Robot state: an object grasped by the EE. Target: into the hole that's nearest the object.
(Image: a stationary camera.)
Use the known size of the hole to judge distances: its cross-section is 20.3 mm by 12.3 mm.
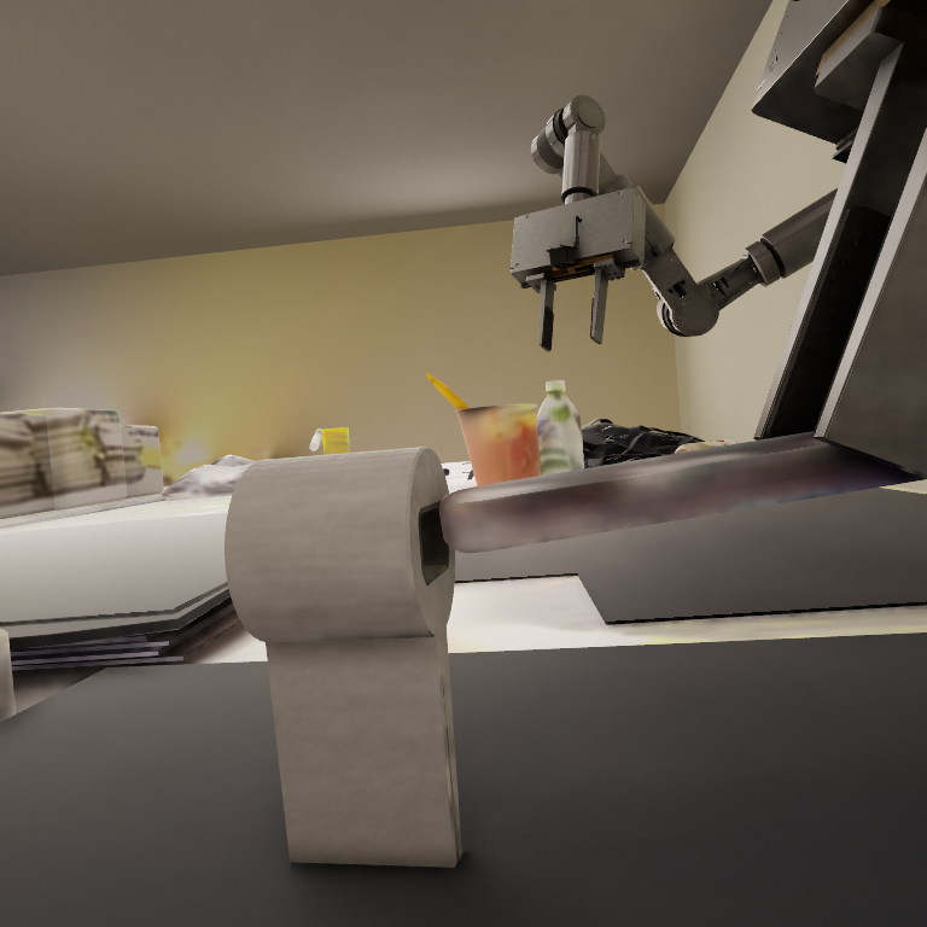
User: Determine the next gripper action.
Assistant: Tilt the object's tail end 6° down in the image and 11° closer to the camera, pivoting on its leading end. Roll it 9° clockwise, as seen from its tail end. Shift the object 3.3 mm down in the image and 1.6 mm closer to the camera. Then guide it straight in.

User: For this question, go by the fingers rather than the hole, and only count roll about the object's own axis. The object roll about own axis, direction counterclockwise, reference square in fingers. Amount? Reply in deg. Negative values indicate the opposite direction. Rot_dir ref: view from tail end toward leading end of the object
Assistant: 8

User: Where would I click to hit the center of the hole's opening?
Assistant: (435, 540)

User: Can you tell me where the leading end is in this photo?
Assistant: (441, 523)

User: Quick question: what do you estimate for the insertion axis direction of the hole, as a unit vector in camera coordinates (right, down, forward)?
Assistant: [-0.98, 0.07, 0.19]

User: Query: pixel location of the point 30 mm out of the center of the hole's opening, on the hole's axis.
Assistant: (590, 531)

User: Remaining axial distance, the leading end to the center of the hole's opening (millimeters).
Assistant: 1.0 mm

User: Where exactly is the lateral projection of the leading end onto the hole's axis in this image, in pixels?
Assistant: (440, 540)

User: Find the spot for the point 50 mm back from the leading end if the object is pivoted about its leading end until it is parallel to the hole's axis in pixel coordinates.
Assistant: (703, 507)

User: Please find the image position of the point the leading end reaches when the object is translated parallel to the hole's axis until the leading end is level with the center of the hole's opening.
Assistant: (436, 523)
